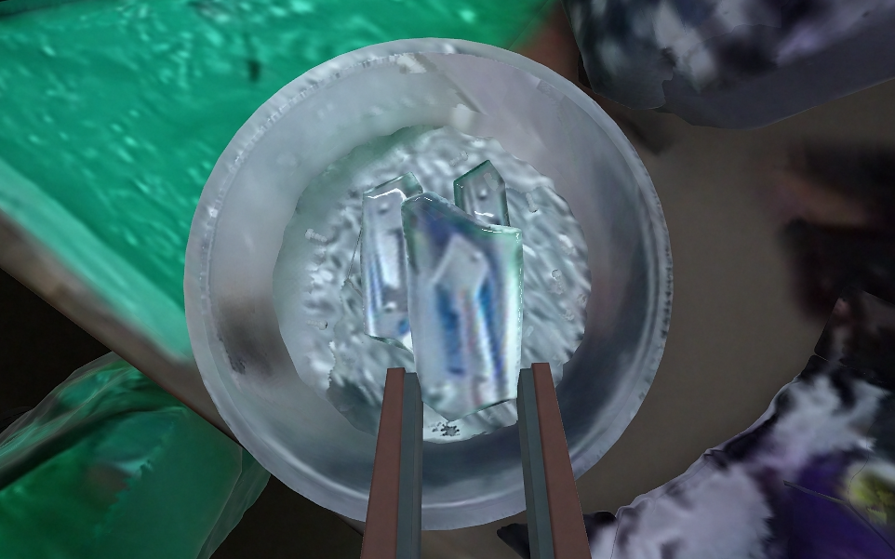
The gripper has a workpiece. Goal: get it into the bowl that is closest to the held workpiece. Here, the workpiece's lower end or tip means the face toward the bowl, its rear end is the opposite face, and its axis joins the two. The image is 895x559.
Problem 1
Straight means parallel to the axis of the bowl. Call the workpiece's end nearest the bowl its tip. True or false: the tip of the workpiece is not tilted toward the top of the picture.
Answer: False

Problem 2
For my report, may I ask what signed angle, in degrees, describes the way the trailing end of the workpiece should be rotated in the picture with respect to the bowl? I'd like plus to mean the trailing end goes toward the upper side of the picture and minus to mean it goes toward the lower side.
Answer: +16°

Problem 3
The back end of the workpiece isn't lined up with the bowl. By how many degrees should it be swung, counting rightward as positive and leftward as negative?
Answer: +4°

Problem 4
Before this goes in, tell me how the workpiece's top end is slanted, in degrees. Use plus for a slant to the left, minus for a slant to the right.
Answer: +4°

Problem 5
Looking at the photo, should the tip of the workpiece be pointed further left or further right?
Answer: It should be pointed further left.

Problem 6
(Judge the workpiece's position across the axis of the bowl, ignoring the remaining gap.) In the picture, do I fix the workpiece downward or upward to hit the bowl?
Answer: Fix it upward in the picture.

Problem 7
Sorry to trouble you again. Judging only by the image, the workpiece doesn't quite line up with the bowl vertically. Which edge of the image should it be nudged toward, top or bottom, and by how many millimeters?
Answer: Top, 15.2 mm

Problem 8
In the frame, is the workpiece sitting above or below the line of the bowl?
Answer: Below

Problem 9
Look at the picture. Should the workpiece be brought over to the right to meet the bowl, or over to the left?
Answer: left
